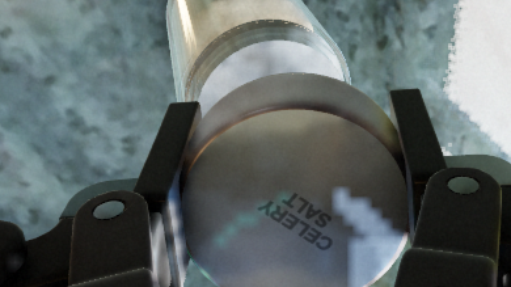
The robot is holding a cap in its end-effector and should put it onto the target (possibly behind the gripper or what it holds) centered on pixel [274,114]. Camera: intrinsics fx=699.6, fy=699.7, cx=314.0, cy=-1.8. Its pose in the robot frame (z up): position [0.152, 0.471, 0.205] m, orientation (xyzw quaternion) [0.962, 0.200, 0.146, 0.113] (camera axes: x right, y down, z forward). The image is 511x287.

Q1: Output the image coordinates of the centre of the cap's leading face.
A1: (295, 172)

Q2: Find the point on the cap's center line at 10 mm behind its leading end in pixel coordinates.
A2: (294, 200)

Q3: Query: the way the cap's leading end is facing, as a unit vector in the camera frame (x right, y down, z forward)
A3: [-0.01, -0.28, 0.96]

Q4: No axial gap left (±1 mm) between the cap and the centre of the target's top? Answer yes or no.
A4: No

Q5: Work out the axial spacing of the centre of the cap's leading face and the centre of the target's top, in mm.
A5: 24.7

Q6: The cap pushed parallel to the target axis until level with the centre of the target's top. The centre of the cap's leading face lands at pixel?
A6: (273, 120)

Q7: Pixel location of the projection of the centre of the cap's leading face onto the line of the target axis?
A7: (295, 165)

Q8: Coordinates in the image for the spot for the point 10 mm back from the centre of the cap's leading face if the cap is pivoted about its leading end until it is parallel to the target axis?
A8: (306, 199)

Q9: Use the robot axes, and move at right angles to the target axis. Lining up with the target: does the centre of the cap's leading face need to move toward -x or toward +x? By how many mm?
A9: 0.6 mm -x

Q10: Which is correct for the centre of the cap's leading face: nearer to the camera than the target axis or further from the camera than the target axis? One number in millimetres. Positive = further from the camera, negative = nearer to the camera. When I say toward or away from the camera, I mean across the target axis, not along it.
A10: 1.6

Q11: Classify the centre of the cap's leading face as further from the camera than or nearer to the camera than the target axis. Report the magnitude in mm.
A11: 1.6 mm further

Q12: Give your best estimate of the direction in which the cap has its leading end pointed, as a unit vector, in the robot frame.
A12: [0.20, 0.10, -0.97]

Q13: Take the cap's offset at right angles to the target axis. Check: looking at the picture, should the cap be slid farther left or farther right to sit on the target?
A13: Farther right

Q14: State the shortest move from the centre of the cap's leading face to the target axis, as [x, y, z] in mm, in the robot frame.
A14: [-0.6, 1.6, 0.0]

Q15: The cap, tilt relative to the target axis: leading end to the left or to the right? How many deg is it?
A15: 12° right

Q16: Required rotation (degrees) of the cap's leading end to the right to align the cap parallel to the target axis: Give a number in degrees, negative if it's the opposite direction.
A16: -12
